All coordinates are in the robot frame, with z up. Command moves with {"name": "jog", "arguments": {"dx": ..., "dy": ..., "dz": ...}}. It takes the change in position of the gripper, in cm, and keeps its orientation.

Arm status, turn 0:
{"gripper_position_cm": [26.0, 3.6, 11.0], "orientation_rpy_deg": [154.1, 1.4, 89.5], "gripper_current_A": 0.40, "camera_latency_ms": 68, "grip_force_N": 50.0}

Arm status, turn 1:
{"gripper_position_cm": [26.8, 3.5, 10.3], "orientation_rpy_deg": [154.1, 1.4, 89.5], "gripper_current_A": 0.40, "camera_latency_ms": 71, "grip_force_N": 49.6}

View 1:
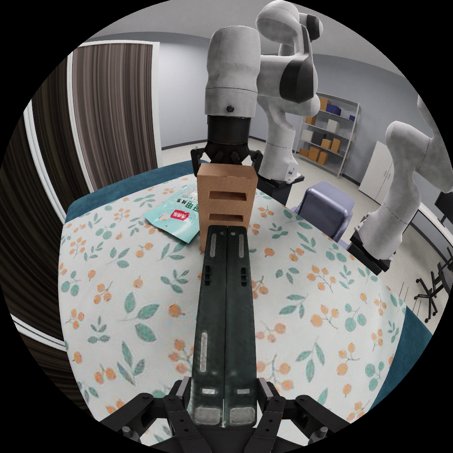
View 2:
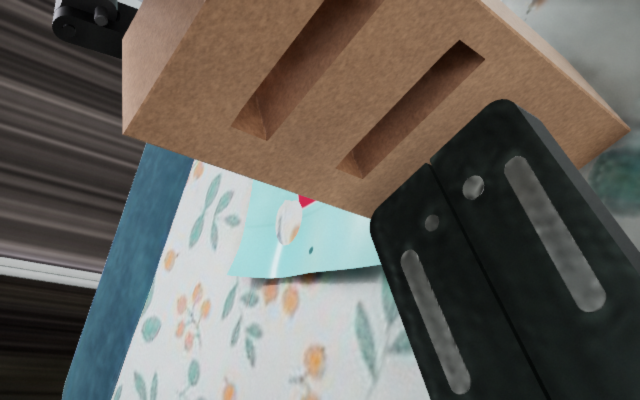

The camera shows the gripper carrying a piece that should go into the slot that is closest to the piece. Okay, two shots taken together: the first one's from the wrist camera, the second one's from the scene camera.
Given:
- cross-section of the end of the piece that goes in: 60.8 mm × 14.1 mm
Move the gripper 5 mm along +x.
{"name": "jog", "arguments": {"dx": 0.5, "dy": 0.0, "dz": 0.0}}
